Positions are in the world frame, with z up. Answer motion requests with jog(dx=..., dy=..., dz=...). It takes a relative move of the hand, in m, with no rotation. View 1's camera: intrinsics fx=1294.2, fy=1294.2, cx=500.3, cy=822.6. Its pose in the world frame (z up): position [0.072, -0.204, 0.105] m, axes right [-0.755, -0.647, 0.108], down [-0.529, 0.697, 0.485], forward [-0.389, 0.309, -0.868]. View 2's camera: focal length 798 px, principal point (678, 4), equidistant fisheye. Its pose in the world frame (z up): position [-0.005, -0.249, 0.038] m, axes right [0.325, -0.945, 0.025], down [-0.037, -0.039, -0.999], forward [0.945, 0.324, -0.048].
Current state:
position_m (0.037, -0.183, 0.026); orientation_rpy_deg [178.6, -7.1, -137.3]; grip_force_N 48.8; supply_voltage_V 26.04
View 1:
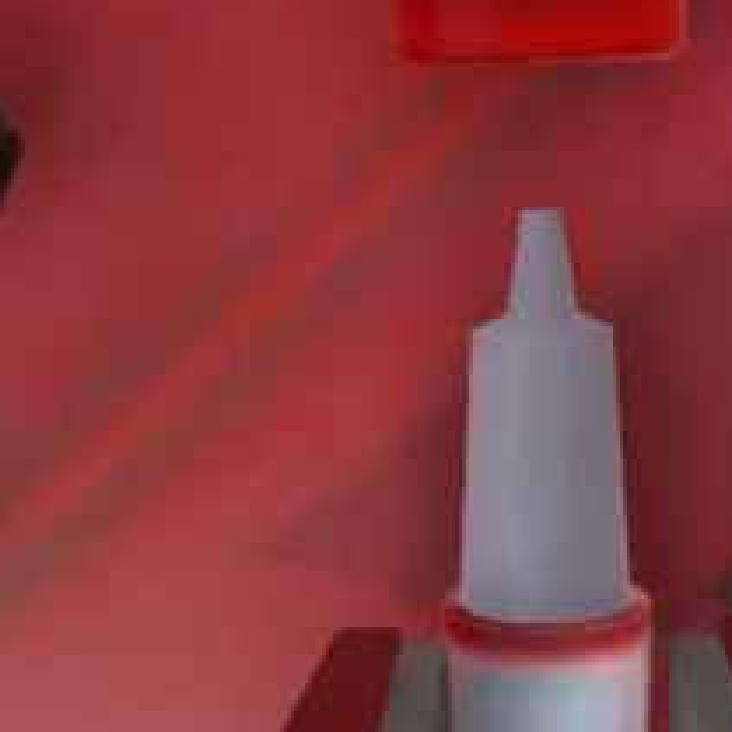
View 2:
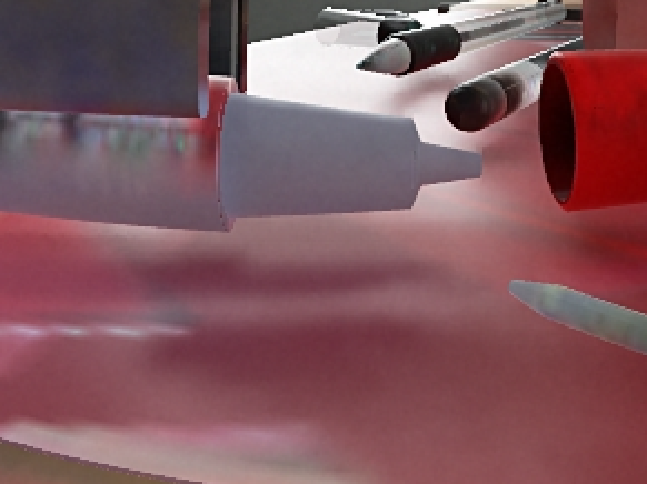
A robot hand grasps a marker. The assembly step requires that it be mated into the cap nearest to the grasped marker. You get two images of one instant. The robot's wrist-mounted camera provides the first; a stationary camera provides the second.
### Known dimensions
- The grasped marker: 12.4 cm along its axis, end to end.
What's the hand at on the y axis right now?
-0.183 m
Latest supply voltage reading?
26.04 V
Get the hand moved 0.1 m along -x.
jog(dx=-0.100, dy=0.000, dz=0.000)
